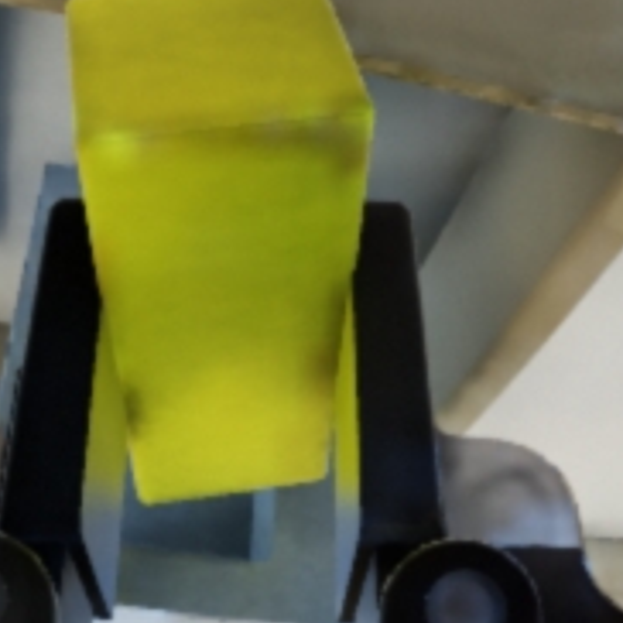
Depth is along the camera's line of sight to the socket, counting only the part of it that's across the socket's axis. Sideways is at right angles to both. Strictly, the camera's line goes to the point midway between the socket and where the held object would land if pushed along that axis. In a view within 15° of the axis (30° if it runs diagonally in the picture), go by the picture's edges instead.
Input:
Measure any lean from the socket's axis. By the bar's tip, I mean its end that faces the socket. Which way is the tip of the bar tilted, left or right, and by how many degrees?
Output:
Right, 13.1 degrees
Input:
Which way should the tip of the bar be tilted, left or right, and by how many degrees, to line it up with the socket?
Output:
Left, 13.1 degrees
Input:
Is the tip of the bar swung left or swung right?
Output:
It's swung right.
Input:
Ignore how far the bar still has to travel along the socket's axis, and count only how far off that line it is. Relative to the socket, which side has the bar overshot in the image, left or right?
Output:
Right
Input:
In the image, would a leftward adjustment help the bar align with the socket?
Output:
Yes
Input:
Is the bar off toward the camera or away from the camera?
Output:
away from the camera
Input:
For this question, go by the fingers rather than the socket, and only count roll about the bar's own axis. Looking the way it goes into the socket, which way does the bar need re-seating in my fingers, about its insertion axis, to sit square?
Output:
Clockwise
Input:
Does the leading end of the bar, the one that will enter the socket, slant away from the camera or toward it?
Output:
toward
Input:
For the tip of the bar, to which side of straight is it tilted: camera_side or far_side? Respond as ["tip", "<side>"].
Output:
["tip", "camera_side"]
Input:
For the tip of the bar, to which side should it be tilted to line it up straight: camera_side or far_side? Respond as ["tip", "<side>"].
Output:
["tip", "far_side"]
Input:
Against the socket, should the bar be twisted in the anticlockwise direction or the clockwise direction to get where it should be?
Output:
clockwise
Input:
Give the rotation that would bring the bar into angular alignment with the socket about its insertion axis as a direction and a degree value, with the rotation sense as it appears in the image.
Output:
clockwise 12.1 deg
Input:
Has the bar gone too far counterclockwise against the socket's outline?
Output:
Yes
